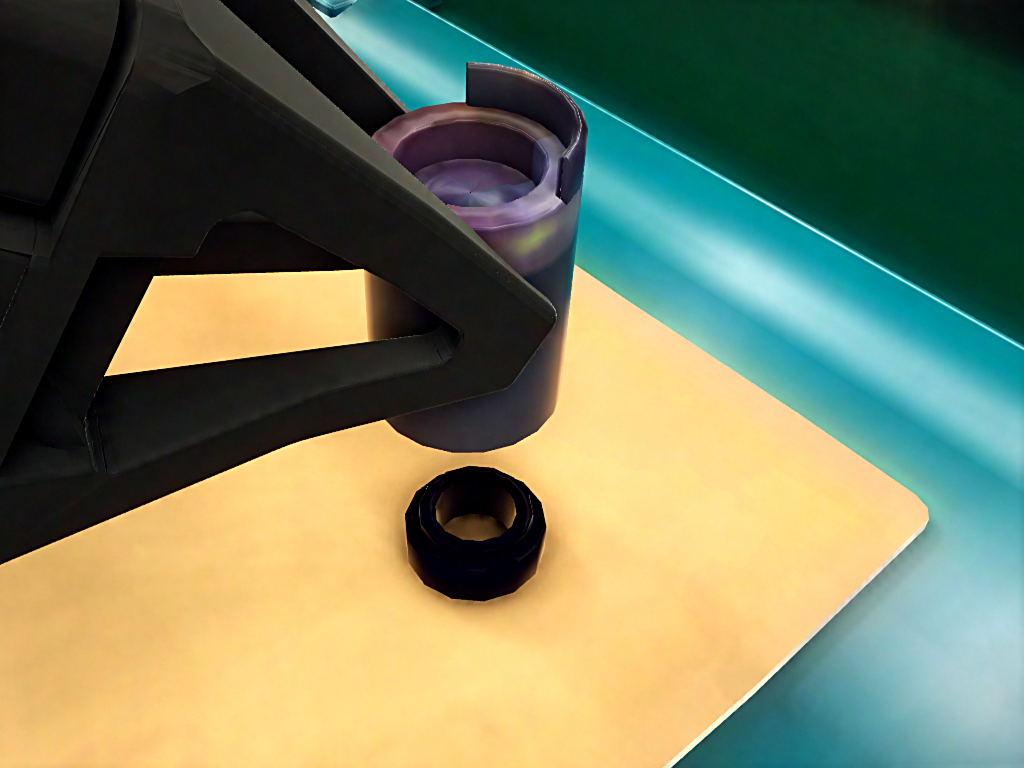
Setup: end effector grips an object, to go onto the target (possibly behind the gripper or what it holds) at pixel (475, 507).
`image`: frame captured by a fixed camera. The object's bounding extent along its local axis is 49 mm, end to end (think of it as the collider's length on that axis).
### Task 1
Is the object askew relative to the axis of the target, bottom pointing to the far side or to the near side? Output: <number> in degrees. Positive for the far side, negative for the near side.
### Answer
1
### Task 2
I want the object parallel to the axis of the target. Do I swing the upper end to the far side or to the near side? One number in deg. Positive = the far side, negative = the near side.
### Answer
1
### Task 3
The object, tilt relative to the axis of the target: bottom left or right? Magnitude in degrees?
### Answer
0°
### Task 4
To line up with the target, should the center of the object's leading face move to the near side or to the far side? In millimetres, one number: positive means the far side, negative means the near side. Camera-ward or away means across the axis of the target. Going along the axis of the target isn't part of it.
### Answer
-3.2
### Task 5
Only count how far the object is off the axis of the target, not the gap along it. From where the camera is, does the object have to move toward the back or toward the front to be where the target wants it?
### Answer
front
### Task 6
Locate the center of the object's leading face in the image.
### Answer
(465, 385)
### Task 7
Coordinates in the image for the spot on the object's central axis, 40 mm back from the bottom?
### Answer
(470, 178)
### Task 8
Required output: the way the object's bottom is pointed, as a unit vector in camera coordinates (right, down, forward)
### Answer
[-0.04, 0.71, 0.71]
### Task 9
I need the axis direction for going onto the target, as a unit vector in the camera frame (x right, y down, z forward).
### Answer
[-0.04, 0.72, 0.70]
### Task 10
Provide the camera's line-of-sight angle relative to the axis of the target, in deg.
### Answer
40°
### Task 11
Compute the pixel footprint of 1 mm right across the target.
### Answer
5.7
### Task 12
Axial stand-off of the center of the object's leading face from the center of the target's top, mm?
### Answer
26.7 mm
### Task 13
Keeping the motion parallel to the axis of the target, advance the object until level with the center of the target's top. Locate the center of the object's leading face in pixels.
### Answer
(464, 493)
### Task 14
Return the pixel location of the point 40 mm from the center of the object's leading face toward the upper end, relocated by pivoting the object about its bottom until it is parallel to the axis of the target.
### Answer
(468, 176)
